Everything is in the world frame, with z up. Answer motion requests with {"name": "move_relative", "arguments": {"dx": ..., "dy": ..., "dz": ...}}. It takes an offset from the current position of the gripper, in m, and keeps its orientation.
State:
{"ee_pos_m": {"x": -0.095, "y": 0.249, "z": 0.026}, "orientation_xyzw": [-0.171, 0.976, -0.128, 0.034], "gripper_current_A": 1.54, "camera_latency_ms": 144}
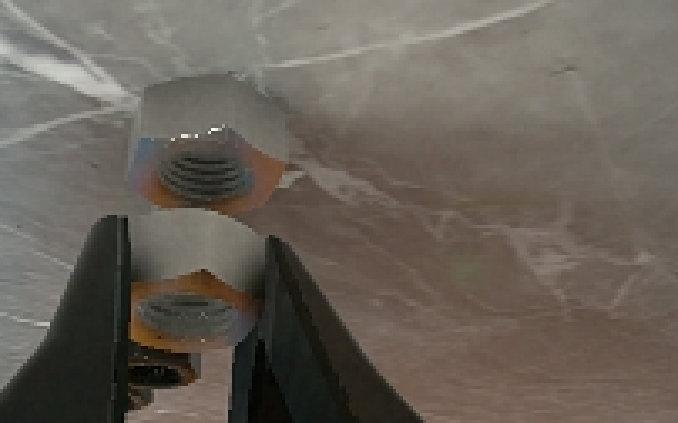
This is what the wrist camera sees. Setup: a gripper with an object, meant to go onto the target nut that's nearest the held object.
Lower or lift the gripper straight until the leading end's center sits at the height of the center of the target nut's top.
{"name": "move_relative", "arguments": {"dx": 0.000, "dy": 0.000, "dz": -0.011}}
